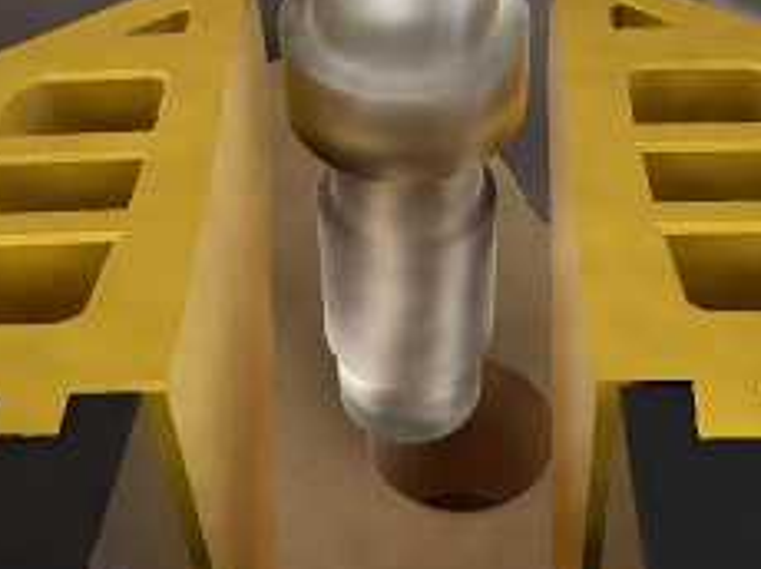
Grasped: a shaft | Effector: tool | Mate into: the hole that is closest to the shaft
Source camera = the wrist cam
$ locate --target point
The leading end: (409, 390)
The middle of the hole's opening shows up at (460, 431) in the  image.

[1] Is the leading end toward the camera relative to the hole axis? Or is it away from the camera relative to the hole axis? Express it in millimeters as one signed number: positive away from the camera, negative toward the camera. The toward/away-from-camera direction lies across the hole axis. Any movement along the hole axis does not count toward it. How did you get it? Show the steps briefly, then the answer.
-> Leading end at (409, 390), hole at (460, 431)
Gap along the axis ≈ 3.0 mm
Pushed straight in, it lands at (410, 407)
Its miss has a component of 23.9 px away from the camera
Scale that way ≈ 8.07 px/mm
Offset = 23.9 / 8.07 = 3.0 mm
=> 3.0
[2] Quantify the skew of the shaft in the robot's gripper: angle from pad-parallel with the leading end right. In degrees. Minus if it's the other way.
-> -2
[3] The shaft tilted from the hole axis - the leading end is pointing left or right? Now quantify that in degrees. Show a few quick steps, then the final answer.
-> Leading end at (409, 390)
50 mm back along its center line: (406, 13)
If it were straight, that would be at (402, 17)
The difference has a component of 3.4 px right
At about 12.61 px/mm, that's 3.4 / 12.61 = 0.3 mm
Its tail end leans asin(0.3 / 50) = 0° that way
=> 0 degrees
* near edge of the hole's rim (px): (461, 513)
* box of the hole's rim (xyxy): [366, 355, 555, 512]
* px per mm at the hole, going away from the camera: 8.2
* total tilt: 1 degree
